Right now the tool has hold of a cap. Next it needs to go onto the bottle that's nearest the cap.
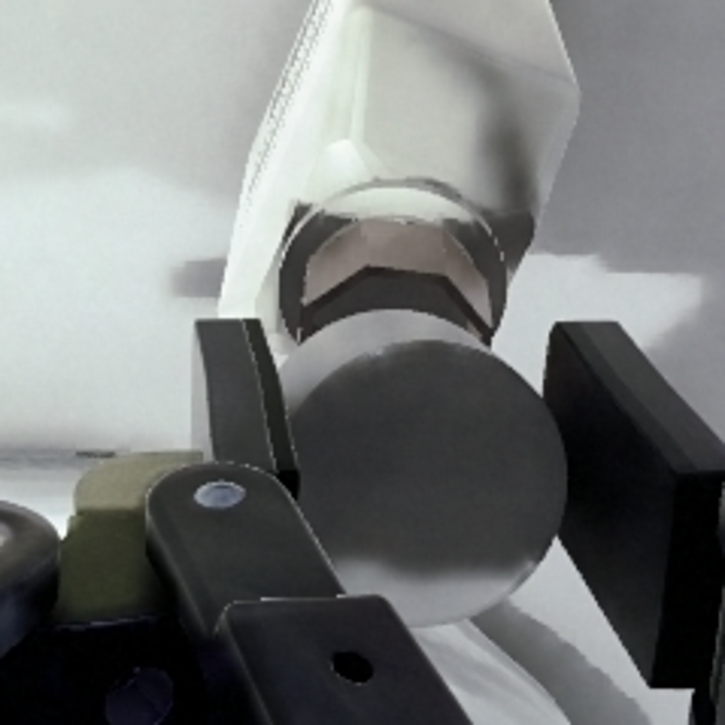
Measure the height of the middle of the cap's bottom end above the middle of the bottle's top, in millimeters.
21 mm
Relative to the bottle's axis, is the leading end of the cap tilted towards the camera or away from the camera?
away
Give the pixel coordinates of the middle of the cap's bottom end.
(390, 443)
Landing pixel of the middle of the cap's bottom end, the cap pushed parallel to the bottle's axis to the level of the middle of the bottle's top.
(389, 353)
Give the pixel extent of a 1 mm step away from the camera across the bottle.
7.1
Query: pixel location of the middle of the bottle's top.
(392, 355)
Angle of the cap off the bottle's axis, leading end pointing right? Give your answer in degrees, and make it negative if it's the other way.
-10
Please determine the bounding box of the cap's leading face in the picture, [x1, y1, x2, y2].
[255, 310, 523, 574]
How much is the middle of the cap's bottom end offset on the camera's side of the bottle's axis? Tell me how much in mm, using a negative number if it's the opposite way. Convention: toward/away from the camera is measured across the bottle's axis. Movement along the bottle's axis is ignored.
0
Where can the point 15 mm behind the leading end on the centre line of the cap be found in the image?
(417, 479)
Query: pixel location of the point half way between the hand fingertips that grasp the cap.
(394, 399)
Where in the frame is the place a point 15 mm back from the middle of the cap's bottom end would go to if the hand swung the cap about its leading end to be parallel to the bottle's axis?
(390, 523)
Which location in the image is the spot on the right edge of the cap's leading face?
(524, 438)
